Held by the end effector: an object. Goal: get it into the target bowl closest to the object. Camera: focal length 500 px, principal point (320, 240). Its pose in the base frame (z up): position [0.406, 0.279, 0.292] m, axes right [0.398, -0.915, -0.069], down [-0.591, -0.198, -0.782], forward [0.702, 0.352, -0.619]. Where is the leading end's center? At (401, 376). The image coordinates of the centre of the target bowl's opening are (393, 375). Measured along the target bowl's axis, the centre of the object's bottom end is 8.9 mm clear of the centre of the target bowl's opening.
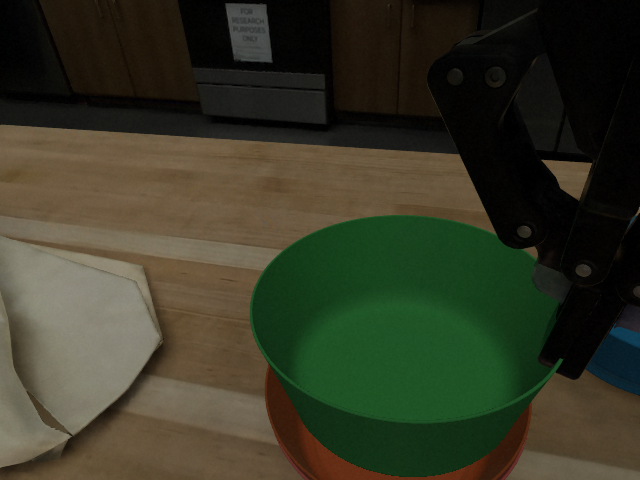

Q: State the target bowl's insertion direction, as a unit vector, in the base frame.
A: [0.00, 0.00, -1.00]

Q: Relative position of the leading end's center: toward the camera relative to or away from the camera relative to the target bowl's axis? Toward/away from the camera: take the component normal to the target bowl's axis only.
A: toward

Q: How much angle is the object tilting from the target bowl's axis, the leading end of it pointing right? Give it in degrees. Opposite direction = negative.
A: 1

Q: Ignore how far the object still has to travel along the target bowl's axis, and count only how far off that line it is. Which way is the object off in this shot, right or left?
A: It's off to the right.

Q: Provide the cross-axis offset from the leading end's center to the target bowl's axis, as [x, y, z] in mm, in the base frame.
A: [5.8, 5.0, 0.0]

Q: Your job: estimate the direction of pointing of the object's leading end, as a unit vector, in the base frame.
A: [-0.09, -0.04, -1.00]

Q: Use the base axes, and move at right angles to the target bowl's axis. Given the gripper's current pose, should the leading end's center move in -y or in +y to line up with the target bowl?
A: +y

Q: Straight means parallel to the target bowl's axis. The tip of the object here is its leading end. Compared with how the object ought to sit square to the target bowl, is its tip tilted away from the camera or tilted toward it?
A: Toward it

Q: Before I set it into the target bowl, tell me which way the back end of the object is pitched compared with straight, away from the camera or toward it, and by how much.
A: Away from the camera by 6°

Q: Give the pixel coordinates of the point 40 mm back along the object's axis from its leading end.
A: (402, 307)

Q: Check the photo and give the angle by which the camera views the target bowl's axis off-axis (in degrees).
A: 36°

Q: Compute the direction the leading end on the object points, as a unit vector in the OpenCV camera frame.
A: [0.07, 0.84, 0.54]

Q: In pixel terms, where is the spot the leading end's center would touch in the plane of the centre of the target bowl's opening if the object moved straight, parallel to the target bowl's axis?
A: (400, 388)
